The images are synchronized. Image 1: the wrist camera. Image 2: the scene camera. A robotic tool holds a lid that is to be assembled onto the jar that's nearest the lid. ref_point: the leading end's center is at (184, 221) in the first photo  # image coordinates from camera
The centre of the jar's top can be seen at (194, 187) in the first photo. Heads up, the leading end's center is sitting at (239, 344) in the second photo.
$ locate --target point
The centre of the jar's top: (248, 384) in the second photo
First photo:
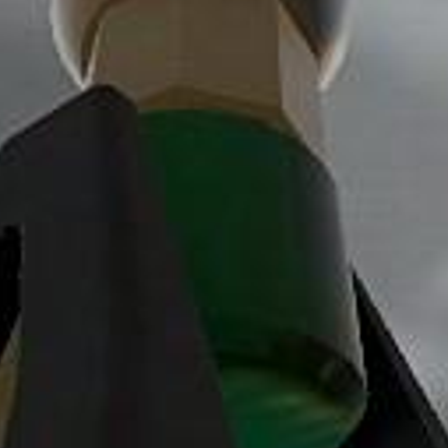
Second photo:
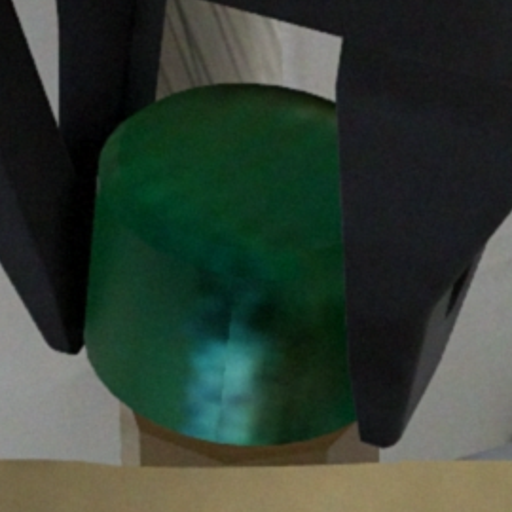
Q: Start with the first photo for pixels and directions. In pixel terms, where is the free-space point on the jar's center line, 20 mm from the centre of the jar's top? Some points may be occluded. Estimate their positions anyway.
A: (187, 348)

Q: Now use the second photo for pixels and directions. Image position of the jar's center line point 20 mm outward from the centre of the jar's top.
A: (246, 223)

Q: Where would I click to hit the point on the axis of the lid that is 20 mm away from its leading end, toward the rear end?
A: (253, 187)

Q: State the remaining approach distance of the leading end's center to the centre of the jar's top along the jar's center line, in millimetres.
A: 5 mm

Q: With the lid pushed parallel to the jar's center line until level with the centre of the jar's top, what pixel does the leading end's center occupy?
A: (239, 384)

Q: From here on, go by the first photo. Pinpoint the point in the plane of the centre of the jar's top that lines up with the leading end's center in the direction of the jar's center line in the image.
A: (186, 184)

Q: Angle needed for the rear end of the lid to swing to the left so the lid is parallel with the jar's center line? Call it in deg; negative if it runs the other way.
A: 3

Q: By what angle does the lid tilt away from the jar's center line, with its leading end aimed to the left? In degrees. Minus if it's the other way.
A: 3

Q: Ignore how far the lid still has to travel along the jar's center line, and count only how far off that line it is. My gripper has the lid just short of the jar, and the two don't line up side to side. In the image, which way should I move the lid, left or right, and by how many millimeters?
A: Right, 1 mm

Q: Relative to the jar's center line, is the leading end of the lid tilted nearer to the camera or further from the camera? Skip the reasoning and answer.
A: Nearer

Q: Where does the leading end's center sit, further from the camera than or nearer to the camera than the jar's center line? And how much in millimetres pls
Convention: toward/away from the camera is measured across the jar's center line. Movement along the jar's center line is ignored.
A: 0 mm
